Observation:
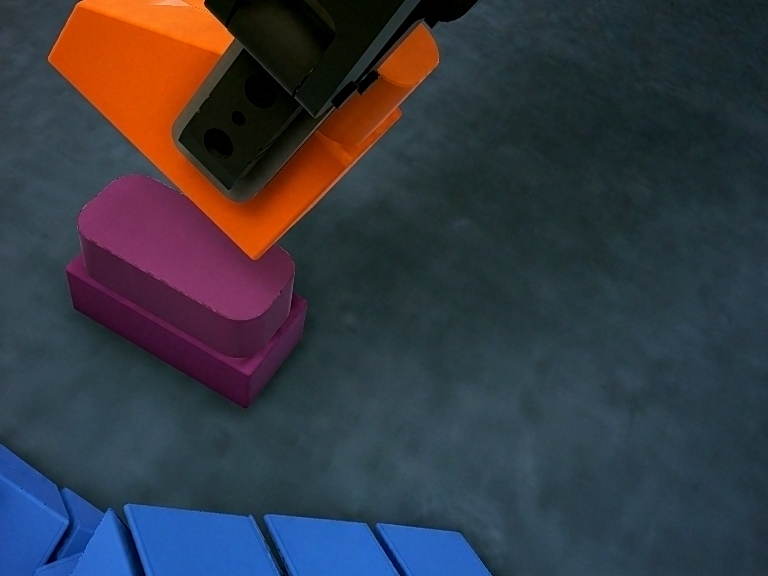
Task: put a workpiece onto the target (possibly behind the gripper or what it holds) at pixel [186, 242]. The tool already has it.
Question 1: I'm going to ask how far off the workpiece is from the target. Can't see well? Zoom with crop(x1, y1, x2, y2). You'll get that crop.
crop(0, 0, 440, 440)
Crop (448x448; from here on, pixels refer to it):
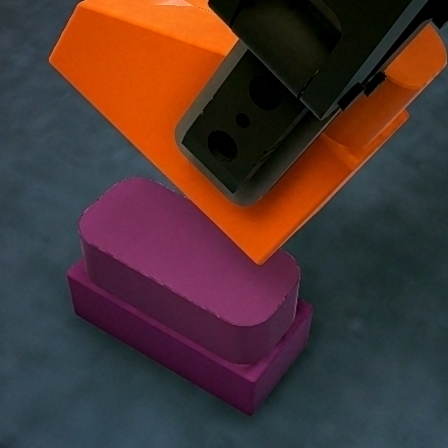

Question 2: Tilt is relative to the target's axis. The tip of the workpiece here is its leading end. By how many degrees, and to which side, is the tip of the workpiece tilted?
27° to the left

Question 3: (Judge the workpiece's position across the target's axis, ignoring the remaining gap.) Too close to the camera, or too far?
Too close.

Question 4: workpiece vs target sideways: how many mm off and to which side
1.6 mm, right

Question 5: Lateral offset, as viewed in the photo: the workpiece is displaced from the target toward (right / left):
Right

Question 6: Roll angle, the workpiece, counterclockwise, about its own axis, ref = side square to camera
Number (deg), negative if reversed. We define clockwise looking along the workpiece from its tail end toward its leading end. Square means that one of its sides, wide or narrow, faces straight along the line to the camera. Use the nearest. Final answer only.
-12

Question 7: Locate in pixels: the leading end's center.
(193, 139)

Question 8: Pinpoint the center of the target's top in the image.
(189, 247)

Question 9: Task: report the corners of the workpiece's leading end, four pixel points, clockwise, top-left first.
(45, 61), (132, 20), (321, 207), (259, 268)

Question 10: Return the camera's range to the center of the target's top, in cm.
24.9 cm

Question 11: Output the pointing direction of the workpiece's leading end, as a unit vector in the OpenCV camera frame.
[-0.59, 0.50, 0.63]

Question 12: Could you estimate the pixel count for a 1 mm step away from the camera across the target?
2.9

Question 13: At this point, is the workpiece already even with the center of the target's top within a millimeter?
No

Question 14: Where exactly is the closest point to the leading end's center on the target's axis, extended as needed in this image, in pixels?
(186, 135)

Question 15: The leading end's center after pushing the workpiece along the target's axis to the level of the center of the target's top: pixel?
(195, 250)

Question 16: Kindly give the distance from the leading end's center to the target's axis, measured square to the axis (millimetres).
2.0
